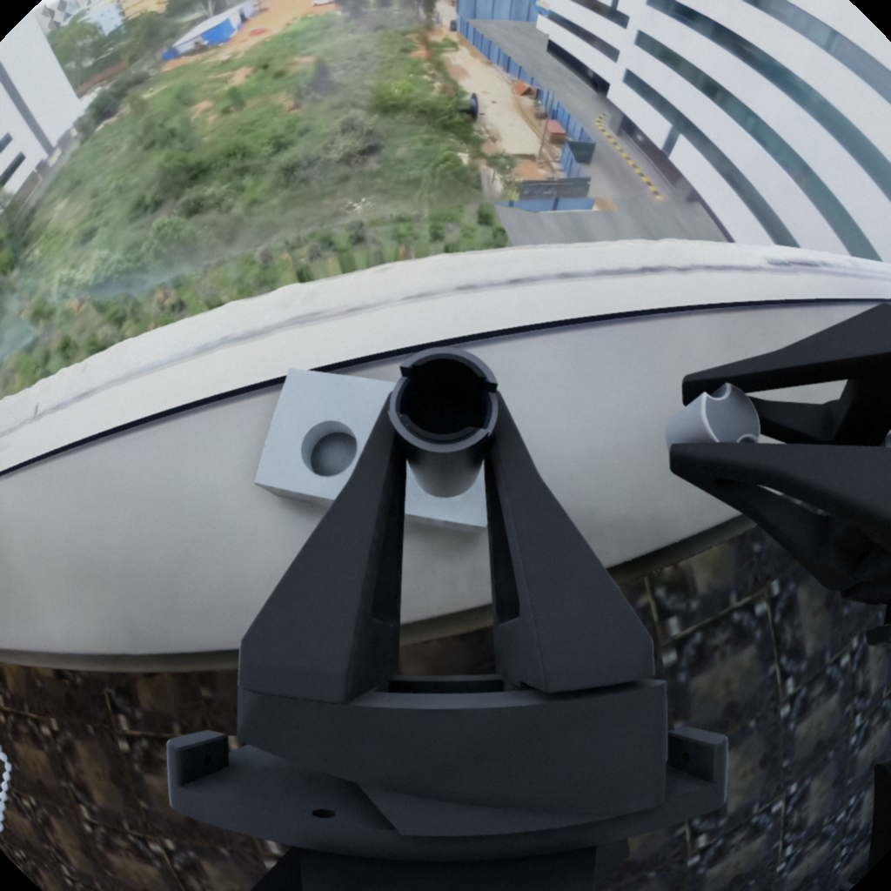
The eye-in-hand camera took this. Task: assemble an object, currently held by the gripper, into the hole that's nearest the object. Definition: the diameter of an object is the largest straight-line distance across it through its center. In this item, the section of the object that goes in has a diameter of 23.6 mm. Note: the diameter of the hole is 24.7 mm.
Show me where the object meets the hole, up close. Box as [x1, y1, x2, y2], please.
[310, 330, 550, 570]
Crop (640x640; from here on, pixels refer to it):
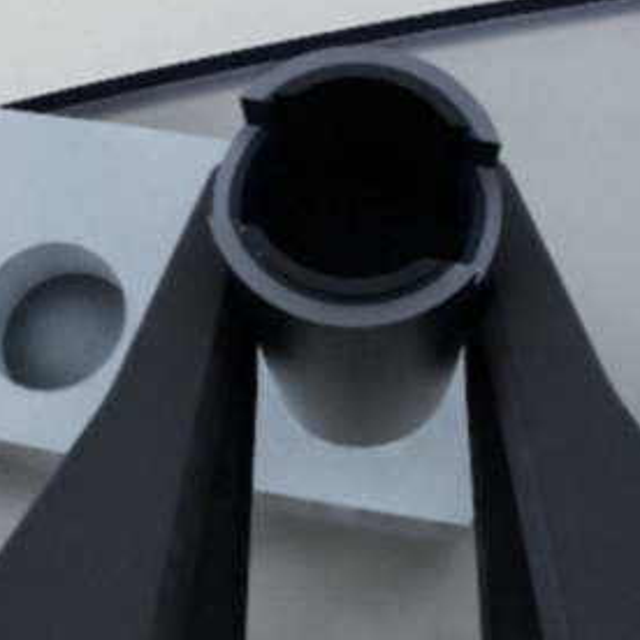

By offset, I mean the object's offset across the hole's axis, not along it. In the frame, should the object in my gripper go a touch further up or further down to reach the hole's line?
up

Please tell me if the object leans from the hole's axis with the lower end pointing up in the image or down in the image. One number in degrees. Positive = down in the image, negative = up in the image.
-2

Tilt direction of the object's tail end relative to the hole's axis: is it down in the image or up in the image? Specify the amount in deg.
2 degrees down

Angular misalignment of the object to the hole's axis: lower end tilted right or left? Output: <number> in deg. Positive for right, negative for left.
+1

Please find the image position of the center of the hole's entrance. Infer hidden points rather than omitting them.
[358, 368]

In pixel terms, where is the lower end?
[362, 358]

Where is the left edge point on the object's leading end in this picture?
[272, 358]

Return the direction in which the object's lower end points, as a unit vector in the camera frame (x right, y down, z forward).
[0.01, 0.27, 0.96]

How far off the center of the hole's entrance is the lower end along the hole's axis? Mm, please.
Unclear from nearly end-on: probably 18 to 36 mm. A side view would help.

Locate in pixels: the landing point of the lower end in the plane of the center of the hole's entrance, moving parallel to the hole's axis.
[360, 401]

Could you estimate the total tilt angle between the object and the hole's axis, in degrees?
3
